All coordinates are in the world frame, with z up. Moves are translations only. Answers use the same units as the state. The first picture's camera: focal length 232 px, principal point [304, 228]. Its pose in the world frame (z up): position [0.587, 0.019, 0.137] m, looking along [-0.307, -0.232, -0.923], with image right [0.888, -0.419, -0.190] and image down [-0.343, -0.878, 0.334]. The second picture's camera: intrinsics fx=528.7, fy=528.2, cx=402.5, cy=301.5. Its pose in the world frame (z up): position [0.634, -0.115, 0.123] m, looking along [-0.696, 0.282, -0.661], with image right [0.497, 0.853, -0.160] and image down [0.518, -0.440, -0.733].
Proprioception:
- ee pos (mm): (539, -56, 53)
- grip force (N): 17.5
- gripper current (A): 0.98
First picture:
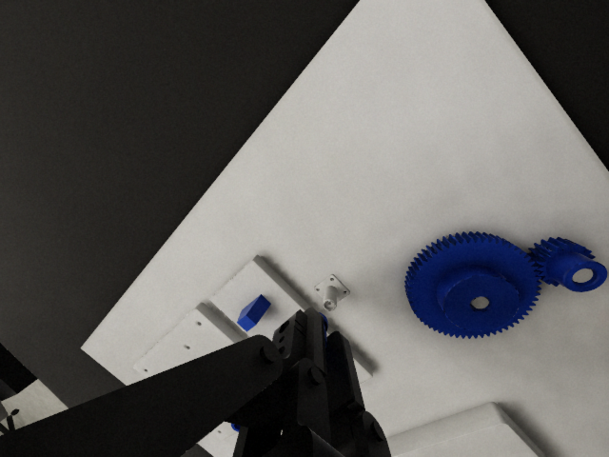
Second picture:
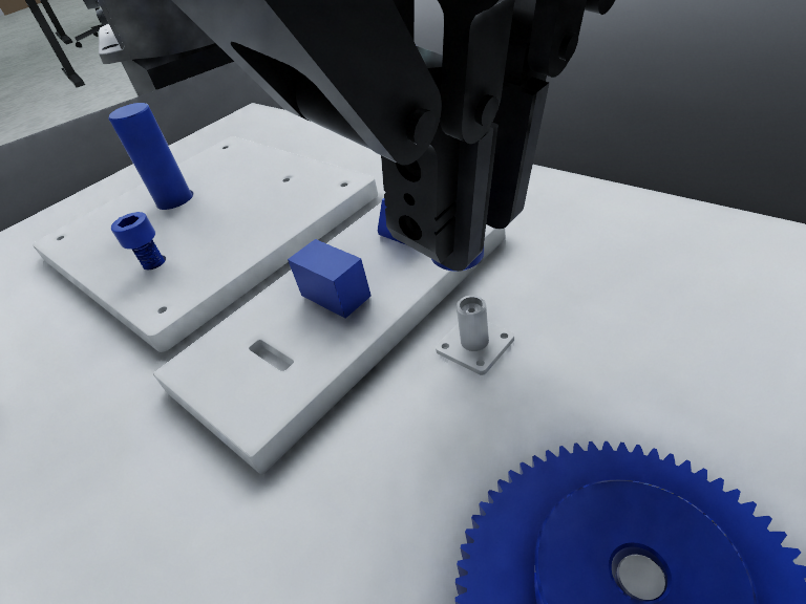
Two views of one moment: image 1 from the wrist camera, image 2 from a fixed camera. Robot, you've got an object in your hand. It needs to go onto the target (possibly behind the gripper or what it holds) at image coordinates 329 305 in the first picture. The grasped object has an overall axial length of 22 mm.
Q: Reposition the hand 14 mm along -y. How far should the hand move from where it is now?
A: (0, -14, 0)
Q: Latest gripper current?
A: 0.98 A
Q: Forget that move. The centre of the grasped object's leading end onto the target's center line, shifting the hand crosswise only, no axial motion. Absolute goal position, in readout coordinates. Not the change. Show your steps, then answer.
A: Now at (539, -56, 53)
Move by (7, -1, 0)
x: 539 + 7 = 546
y: -56 - 1 = -57
z: 53 + 0 = 53
So: (546, -57, 53)
